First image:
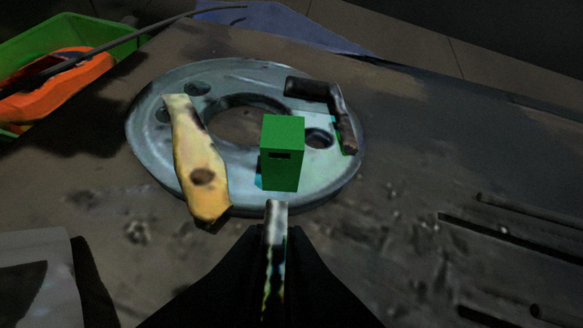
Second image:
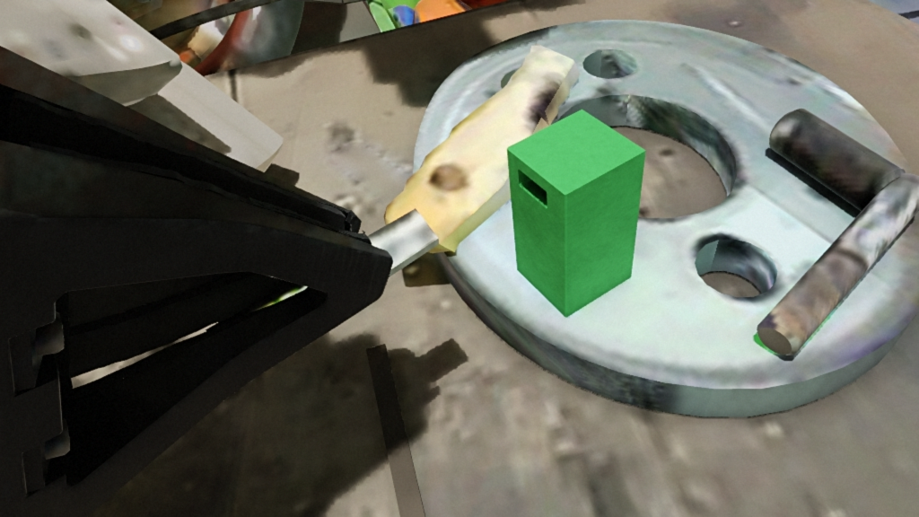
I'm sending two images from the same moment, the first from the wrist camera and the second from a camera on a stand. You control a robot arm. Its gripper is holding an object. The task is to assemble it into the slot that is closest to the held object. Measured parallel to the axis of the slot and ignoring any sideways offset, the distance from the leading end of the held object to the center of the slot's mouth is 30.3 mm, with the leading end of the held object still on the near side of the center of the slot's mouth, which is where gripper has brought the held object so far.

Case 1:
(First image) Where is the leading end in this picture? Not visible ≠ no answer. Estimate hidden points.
(277, 201)
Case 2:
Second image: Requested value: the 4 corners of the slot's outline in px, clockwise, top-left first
(517, 168), (546, 191), (547, 209), (519, 185)
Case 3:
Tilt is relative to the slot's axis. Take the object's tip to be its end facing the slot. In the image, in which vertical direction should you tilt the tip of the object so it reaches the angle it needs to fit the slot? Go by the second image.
Down
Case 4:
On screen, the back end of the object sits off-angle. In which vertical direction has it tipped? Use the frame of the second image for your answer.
Down
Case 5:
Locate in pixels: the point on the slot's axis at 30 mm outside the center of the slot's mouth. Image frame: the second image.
(431, 242)
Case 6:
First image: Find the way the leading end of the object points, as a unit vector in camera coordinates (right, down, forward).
[0.04, -0.87, 0.49]
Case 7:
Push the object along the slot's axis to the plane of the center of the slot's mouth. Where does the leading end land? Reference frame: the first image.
(280, 149)
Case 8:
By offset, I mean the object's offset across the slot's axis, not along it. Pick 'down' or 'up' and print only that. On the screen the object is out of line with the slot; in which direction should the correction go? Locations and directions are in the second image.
down
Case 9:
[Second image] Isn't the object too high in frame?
Yes
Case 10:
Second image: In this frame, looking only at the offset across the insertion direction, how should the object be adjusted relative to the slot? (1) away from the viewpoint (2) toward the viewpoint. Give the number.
1
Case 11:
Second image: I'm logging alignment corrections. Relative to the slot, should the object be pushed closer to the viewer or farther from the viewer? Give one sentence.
It should be pushed farther from the viewer.
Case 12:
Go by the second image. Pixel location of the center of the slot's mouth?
(532, 188)
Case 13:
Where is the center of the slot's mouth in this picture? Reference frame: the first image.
(279, 156)
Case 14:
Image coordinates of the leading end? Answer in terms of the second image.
(427, 225)
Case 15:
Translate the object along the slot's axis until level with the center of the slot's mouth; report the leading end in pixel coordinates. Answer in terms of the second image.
(532, 170)
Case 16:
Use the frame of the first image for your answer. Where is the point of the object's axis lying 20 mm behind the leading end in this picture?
(273, 247)
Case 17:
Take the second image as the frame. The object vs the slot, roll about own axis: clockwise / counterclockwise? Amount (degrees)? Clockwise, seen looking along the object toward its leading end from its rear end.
20° clockwise
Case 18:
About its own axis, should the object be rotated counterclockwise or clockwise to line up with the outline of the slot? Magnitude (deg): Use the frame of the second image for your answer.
20° counterclockwise
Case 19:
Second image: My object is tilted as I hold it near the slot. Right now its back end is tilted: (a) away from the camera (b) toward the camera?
a
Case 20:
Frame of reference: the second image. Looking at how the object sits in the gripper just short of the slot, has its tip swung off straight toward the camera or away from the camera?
Its tip has swung 4° toward the camera.
